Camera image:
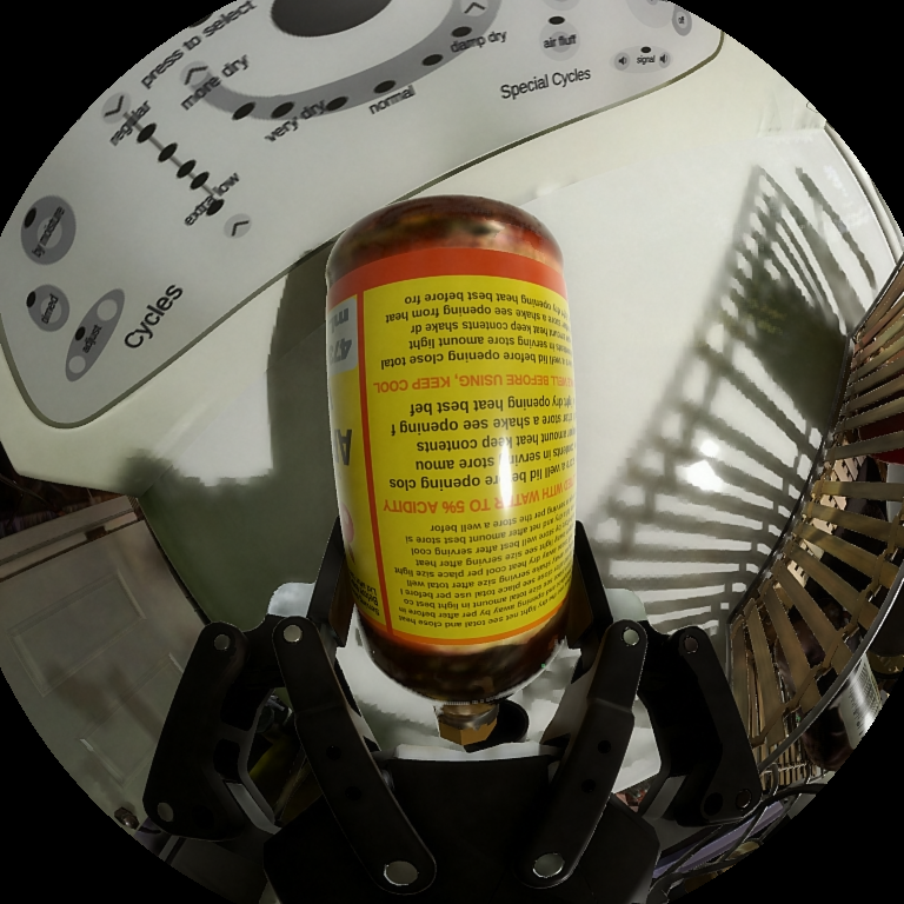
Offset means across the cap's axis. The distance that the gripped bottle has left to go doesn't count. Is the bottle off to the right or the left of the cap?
It's off to the left.
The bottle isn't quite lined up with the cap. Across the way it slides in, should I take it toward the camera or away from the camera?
away
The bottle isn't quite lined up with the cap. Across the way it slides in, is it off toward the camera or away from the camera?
toward
